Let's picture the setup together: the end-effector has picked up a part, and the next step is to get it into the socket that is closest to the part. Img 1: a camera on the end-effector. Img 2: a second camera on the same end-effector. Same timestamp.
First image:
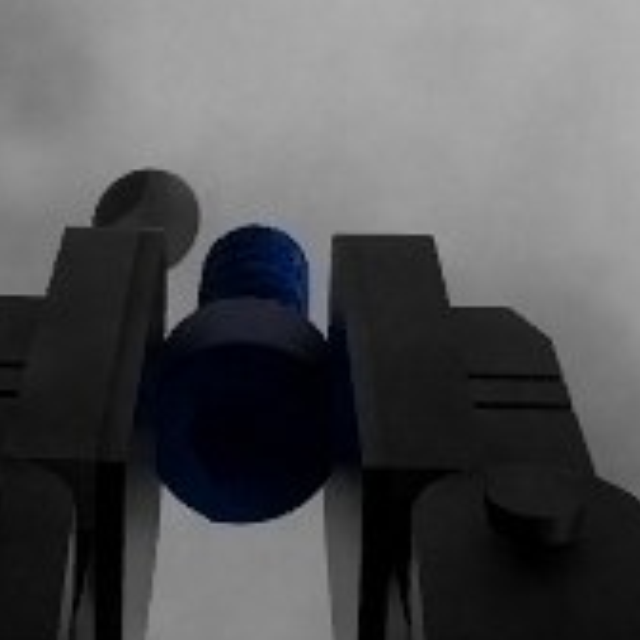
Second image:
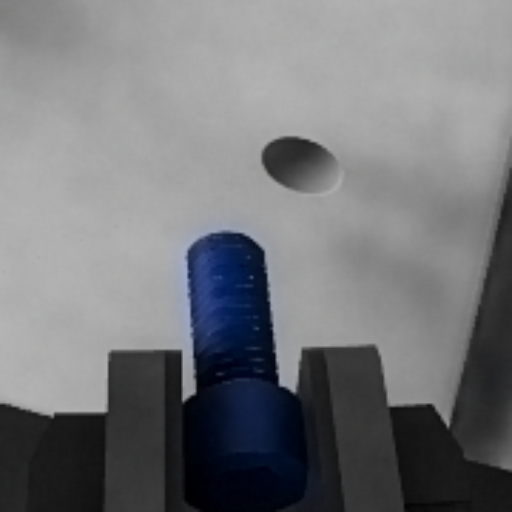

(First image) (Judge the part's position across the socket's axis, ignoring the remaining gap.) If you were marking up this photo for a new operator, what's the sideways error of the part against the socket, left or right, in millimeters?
Right, 4.3 mm
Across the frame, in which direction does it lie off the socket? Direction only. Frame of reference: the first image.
right
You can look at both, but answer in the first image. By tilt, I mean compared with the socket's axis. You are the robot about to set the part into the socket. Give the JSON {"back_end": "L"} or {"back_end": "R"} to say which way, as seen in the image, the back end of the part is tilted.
{"back_end": "L"}
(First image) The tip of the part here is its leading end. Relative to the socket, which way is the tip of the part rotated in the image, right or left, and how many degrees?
Right, 22 degrees
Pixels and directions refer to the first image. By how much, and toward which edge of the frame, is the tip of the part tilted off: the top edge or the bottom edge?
2° toward the top edge
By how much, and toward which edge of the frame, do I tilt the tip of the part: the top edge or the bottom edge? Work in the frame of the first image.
2° toward the bottom edge
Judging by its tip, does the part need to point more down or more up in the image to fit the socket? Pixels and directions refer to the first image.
down
